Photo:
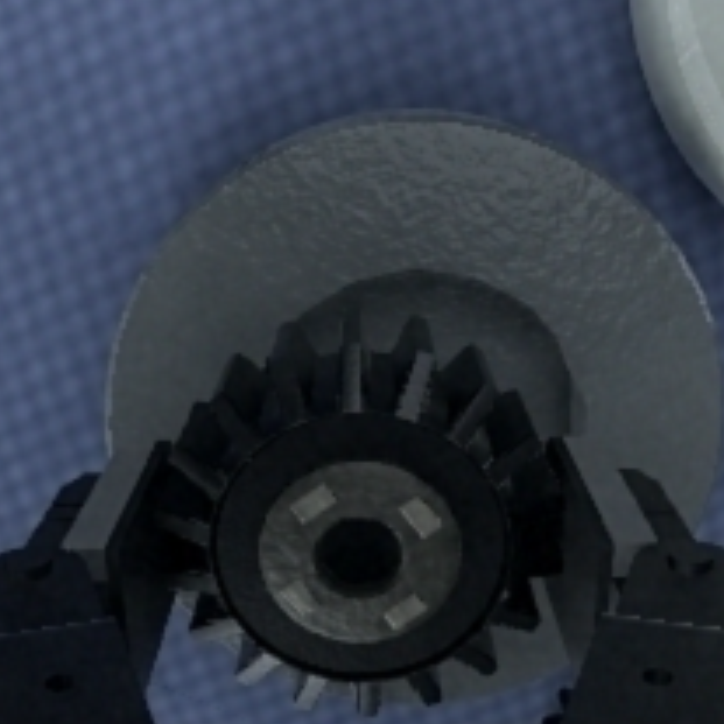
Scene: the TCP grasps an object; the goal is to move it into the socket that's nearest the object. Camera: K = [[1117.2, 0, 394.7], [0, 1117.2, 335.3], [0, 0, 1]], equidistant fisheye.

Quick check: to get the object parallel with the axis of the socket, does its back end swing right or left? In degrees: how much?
0°

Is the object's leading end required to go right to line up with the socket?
Yes
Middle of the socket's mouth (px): [419, 437]
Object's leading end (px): [360, 487]
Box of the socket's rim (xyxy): [250, 269, 585, 590]
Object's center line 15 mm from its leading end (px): [360, 531]
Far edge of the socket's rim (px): [426, 589]
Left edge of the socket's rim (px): [249, 446]
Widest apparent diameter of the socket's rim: 337 px
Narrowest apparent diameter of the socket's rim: 317 px
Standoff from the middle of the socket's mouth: 21.5 mm
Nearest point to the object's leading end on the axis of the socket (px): [425, 488]
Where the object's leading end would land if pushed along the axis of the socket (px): [361, 436]
